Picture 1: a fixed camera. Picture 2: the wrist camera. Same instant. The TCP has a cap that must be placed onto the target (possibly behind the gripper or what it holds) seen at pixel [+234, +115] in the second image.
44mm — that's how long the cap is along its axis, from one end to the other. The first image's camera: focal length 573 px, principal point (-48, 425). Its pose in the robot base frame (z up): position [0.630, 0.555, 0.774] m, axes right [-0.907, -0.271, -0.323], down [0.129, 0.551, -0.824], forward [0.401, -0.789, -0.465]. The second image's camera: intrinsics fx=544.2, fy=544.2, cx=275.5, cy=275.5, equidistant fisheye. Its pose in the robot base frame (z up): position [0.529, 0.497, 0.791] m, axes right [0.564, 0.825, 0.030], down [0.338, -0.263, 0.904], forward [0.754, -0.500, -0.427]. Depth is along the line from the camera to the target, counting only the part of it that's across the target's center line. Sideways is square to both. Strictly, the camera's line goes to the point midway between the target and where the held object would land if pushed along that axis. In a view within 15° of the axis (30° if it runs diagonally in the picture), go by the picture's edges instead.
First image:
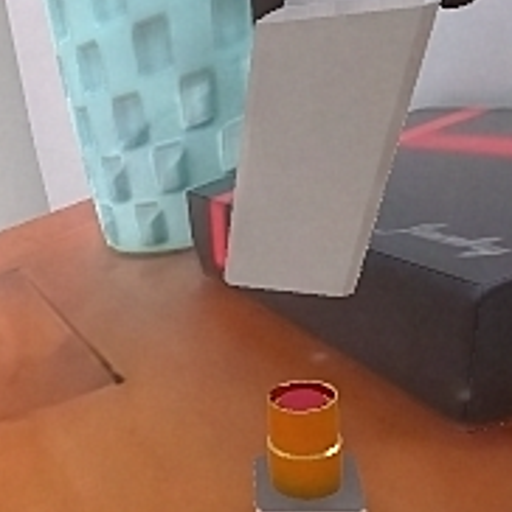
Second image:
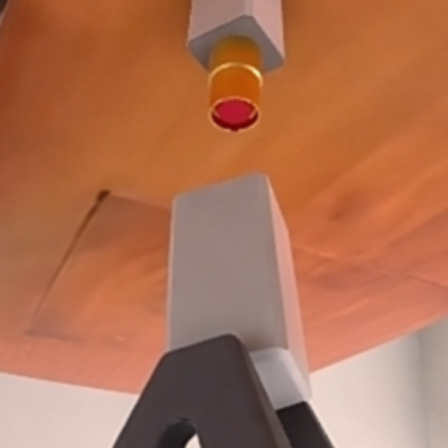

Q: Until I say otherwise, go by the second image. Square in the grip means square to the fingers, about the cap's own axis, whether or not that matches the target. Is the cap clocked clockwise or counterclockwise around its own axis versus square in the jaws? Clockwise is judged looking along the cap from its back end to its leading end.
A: Clockwise
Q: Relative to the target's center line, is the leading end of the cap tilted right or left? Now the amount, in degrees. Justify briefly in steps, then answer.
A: Leading end at (232, 217)
30 mm back along its center line: (238, 329)
If it were straight, that would be at (231, 346)
The difference has a component of 6.8 px right
At about 5.16 px/mm, that's 6.8 / 5.16 = 1.3 mm
Its back end leans asin(1.3 / 30) = 2° that way, so its leading end points left
Final answer: Left, 2 degrees
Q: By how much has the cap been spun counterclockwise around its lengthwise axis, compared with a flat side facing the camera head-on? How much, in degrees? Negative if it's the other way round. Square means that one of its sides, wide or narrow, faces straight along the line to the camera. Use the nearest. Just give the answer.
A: 16
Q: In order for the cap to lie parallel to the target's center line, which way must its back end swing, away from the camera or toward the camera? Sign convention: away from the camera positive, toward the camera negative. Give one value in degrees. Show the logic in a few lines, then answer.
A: If it were straight, the cap would be seen about 59° from end-on
It's seen about 44° from end-on
Its back end leans 59 - 44 = 15° toward the camera, so its leading end points away from the camera
Final answer: 15
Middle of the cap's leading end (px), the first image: (295, 261)
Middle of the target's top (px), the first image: (301, 396)
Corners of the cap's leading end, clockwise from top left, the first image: (249, 231), (369, 238), (352, 297), (221, 283)
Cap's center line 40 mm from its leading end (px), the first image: (347, 15)
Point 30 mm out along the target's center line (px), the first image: (295, 265)
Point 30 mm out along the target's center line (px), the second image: (233, 214)
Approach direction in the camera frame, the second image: [-0.03, -0.90, 0.43]
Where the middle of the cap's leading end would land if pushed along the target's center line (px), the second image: (233, 115)
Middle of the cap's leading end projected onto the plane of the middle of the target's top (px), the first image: (301, 395)
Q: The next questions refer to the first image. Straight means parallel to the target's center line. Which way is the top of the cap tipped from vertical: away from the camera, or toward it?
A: toward
